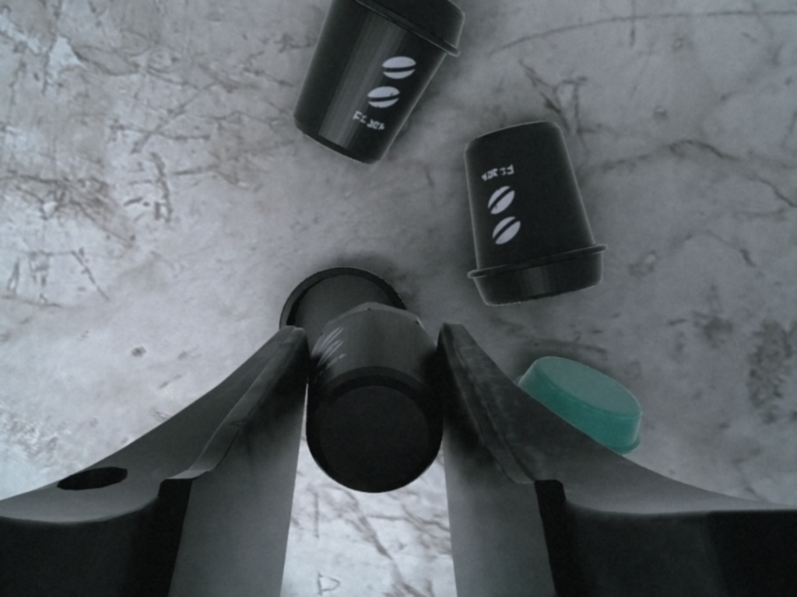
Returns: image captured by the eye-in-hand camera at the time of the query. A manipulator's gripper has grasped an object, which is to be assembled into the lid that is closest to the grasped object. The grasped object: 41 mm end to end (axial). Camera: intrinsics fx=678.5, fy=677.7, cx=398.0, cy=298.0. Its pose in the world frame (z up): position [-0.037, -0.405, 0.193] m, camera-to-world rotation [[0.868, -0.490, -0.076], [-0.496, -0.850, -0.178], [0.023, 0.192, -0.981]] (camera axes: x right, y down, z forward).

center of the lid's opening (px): (344, 332)
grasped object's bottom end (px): (375, 362)
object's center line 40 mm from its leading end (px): (374, 433)
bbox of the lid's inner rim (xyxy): [286, 275, 402, 387]
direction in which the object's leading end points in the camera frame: [-0.03, -0.24, 0.97]

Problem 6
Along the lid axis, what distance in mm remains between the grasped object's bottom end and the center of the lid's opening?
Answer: Can't tell exactly from nearly end-on: roughly 20 to 40 mm. A side view would help.
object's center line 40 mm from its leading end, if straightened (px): (373, 424)
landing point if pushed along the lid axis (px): (376, 336)

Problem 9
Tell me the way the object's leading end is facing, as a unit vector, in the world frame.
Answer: [0.02, 0.04, -1.00]

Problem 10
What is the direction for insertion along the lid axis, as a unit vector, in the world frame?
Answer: [0.00, 0.00, -1.00]

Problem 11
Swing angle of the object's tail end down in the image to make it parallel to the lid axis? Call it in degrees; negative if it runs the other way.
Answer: -2.8

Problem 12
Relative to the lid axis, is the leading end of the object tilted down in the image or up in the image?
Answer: up

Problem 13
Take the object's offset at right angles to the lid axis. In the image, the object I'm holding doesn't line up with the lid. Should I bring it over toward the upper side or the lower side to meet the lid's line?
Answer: upper

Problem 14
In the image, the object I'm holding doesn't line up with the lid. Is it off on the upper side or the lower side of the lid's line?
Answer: lower
